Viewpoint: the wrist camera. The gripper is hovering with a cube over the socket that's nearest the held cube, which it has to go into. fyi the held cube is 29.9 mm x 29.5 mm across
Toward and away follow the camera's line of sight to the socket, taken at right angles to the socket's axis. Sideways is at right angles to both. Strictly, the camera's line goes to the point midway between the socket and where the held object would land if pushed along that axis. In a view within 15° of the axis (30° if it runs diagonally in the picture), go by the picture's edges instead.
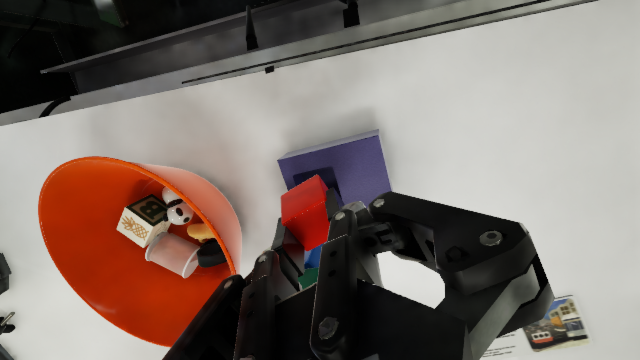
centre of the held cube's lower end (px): (309, 199)
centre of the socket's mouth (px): (317, 189)
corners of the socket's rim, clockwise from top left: (292, 174), (332, 165), (343, 204), (304, 211)
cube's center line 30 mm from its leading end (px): (315, 227)
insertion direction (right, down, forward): [0.22, -0.35, 0.91]
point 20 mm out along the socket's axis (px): (311, 201)
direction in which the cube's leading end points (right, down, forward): [-0.14, -0.49, 0.86]
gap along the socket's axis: 16.9 mm
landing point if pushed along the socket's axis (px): (315, 190)
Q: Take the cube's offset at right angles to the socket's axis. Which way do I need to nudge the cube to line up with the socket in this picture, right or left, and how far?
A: Right, 1.4 mm
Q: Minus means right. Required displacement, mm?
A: -1.4 mm
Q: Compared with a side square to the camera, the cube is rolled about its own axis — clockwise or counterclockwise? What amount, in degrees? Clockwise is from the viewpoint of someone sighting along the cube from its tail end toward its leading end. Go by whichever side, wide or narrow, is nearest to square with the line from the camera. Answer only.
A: counterclockwise, 22 degrees
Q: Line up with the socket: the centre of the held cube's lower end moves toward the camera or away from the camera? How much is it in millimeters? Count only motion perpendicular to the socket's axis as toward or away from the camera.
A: toward, 1.1 mm
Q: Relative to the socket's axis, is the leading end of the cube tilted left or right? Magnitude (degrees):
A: left, 22 degrees
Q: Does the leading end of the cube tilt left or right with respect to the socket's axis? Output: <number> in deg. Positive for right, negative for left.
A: -22
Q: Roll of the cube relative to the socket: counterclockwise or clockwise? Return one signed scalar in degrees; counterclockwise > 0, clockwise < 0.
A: 12
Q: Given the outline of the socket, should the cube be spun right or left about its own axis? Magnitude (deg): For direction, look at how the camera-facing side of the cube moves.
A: right, 12 degrees
